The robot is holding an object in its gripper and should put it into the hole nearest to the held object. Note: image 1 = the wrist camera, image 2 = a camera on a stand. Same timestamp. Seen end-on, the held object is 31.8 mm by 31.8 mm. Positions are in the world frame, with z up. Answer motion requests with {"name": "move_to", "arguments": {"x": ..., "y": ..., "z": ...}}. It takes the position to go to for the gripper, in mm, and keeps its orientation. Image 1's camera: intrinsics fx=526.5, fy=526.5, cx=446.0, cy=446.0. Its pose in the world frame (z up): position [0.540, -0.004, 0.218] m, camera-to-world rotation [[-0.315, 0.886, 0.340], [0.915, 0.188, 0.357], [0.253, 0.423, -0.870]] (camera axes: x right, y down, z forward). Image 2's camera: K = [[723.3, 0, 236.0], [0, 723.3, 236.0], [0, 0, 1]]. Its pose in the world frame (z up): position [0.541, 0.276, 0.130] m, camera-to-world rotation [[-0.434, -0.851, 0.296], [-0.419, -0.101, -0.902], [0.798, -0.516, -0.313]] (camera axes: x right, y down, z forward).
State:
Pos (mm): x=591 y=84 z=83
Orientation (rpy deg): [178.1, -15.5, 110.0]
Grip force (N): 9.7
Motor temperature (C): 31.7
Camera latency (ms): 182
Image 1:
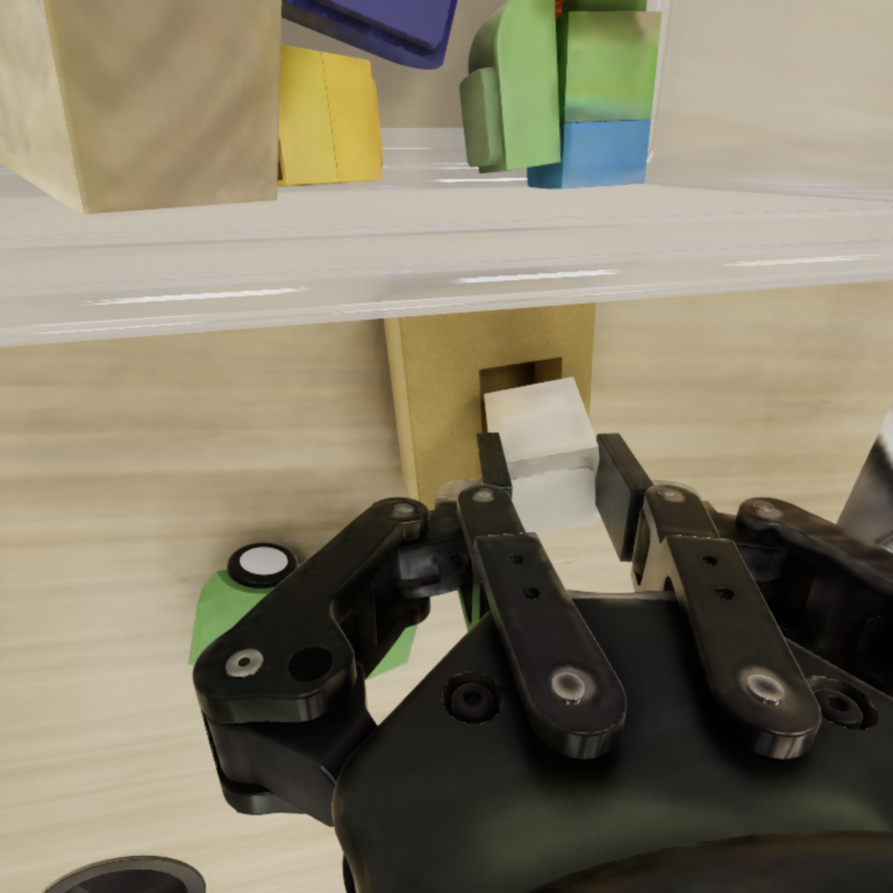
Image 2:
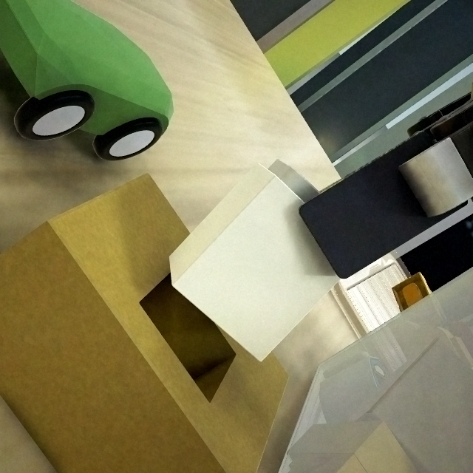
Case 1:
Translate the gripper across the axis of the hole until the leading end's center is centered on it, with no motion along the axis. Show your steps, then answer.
Now at x=591 y=84 z=83
Move by x=-2 y=-2 z=0
x: 591 - 2 = 589
y: 84 - 2 = 82
z: 83 + 0 = 83
=> {"name": "move_to", "arguments": {"x": 589, "y": 82, "z": 83}}
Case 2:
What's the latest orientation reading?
[178.1, -15.5, 110.0]
